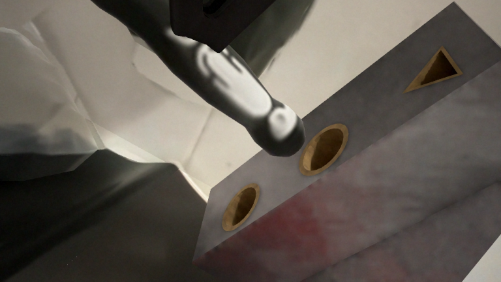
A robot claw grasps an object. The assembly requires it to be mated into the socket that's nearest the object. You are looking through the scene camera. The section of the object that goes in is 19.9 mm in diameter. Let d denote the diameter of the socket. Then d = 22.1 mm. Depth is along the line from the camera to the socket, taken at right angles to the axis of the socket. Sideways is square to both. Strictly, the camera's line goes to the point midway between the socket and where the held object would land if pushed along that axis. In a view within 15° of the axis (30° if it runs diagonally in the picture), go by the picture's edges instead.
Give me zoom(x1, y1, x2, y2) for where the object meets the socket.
zoom(110, 0, 380, 270)
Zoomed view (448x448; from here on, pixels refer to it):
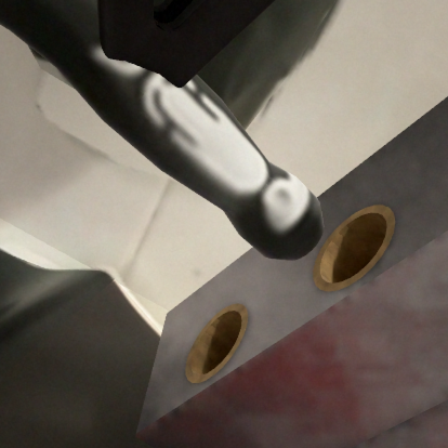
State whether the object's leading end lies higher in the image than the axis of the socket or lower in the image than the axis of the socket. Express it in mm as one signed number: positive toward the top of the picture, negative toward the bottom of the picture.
-6.6
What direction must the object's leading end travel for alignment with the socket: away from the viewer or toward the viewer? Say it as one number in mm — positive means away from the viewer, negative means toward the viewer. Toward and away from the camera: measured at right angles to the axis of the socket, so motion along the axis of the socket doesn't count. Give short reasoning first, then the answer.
Leading end at (301, 237), socket at (352, 247)
Gap along the axis ≈ 10.9 mm
Pushed straight in, it lands at (330, 262)
Its miss has a component of 6.2 px away from the viewer
Scale that way ≈ 1.89 px/mm
Offset = 6.2 / 1.89 = 3.3 mm
Answer: -3.3
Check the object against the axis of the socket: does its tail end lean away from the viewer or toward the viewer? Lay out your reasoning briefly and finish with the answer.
If it were straight, the object would be seen about 65° from end-on
It's seen about 55° from end-on
Its tail end leans 65 - 55 = 10° toward the viewer, so its leading end points away from the viewer
Answer: toward
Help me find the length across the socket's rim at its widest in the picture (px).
87 px
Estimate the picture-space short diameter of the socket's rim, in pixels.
43 px
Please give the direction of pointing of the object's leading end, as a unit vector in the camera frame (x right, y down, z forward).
[0.66, 0.57, 0.50]
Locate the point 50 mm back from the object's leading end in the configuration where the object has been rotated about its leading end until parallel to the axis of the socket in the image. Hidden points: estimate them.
(151, 109)
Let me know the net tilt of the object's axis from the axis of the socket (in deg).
9 degrees
